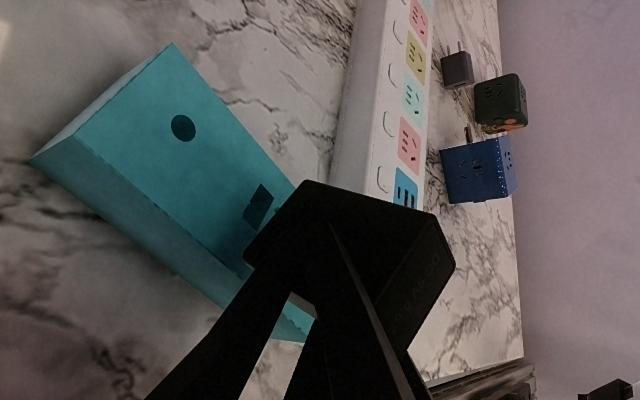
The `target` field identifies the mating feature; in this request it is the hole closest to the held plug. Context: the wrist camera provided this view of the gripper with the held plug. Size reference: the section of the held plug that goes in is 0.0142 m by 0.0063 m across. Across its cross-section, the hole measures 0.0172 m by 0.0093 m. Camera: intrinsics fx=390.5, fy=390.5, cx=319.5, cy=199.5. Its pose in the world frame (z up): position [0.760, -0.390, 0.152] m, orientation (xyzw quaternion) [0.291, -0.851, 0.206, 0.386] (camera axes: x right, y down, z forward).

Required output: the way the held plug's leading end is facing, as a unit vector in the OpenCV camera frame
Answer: [-0.67, -0.22, 0.71]
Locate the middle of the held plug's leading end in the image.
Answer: [266, 224]
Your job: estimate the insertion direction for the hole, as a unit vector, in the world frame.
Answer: [0.00, 0.00, -1.00]
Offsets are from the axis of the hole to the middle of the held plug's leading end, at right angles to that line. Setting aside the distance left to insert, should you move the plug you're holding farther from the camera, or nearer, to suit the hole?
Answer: Farther
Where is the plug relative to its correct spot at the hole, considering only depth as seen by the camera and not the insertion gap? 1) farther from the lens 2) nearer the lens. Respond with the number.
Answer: 2
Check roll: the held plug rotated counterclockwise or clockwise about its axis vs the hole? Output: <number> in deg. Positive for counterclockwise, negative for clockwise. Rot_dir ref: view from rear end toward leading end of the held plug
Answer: 1
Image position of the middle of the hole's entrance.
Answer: [258, 206]
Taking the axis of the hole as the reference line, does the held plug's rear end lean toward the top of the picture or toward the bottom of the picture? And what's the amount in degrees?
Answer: down, 19 degrees
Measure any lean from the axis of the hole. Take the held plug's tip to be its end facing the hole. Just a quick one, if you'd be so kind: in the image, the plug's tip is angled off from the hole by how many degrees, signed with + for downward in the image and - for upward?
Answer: -19°
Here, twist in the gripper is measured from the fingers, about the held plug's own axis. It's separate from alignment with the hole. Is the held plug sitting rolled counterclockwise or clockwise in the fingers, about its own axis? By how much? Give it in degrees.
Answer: counterclockwise, 1 degree
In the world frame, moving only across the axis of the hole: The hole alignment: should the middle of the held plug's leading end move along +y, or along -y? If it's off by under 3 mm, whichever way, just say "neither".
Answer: -y
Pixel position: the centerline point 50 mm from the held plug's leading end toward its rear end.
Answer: [369, 272]
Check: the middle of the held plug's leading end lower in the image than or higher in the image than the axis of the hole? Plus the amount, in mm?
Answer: lower, 7.3 mm
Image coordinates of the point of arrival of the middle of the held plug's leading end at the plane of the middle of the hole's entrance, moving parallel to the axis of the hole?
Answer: [251, 226]
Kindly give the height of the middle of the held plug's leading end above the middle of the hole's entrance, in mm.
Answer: 8.3 mm
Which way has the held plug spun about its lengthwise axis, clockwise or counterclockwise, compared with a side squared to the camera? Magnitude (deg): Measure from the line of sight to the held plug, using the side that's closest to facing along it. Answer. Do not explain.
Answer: clockwise, 19 degrees
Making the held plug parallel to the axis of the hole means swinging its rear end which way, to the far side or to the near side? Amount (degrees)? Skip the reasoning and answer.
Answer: far side, 10 degrees
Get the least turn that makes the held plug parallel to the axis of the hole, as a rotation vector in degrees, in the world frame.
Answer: [20, 7, 0]
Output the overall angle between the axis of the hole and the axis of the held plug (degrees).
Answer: 21 degrees
